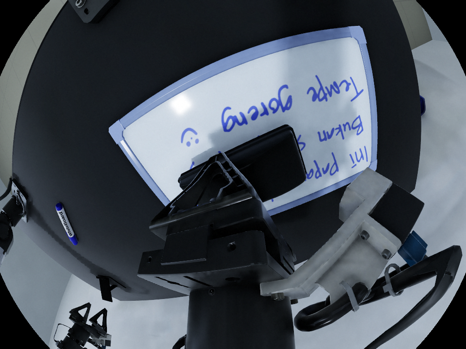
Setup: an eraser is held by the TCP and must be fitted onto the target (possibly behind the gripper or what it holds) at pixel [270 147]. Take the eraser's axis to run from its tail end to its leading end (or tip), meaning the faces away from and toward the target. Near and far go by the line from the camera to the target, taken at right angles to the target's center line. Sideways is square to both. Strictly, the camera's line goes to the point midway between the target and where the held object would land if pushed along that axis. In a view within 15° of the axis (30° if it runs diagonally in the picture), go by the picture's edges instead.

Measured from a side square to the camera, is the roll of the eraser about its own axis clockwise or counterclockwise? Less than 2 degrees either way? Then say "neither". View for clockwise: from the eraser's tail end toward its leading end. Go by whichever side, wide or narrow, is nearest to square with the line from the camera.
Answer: counterclockwise

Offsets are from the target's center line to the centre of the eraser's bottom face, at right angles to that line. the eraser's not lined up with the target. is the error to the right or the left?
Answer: to the left

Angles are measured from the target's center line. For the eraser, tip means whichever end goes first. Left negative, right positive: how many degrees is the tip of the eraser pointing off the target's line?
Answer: 2.3°

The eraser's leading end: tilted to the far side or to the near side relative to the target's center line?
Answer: near side

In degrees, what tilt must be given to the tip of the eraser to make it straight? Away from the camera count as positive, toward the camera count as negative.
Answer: +5.7°

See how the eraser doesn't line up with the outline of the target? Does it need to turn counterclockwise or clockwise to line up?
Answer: clockwise
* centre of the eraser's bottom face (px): [242, 171]
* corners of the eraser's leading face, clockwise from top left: [178, 175], [288, 122], [303, 169], [209, 207]
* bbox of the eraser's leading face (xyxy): [178, 122, 303, 207]
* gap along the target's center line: 26.0 mm
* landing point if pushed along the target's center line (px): [240, 159]
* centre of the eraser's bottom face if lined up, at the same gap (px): [277, 158]
